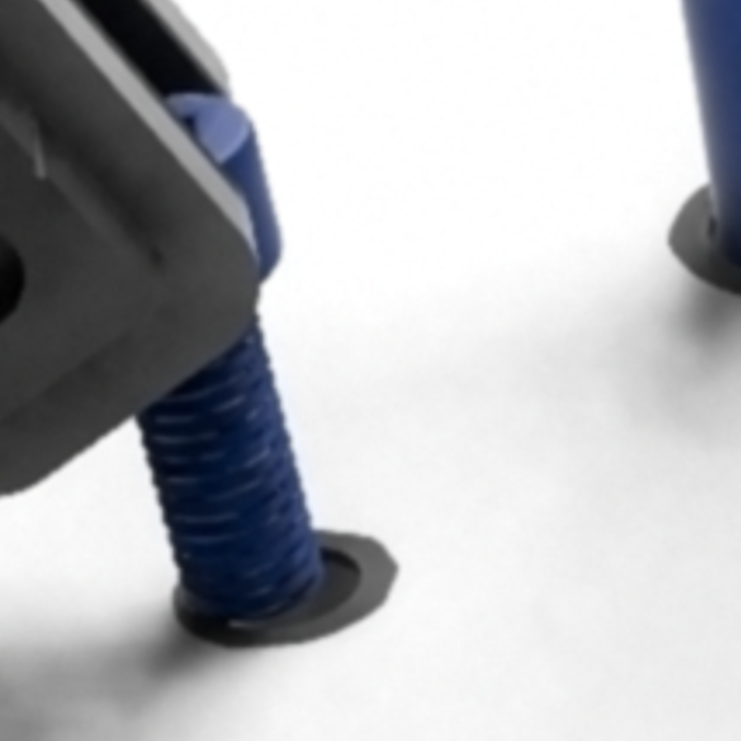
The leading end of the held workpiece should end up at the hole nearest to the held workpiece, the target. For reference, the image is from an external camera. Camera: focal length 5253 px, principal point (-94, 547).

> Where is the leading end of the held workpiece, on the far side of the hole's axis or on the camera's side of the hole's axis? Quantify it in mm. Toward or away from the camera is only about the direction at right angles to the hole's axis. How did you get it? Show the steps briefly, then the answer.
Leading end at (255, 588), hole at (284, 587)
Gap along the axis ≈ 0.5 mm
Pushed straight in, it lands at (256, 595)
Its miss has a component of 2.0 px towards the camera
Scale that way ≈ 8.81 px/mm
Offset = 2.0 / 8.81 = 0.2 mm
Final answer: 0.2 mm to the camera's side
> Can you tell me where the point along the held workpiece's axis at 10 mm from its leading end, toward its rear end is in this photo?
(215, 437)
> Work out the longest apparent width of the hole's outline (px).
156
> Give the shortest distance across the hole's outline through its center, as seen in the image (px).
77
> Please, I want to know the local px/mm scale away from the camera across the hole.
8.8
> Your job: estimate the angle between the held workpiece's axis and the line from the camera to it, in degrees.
61
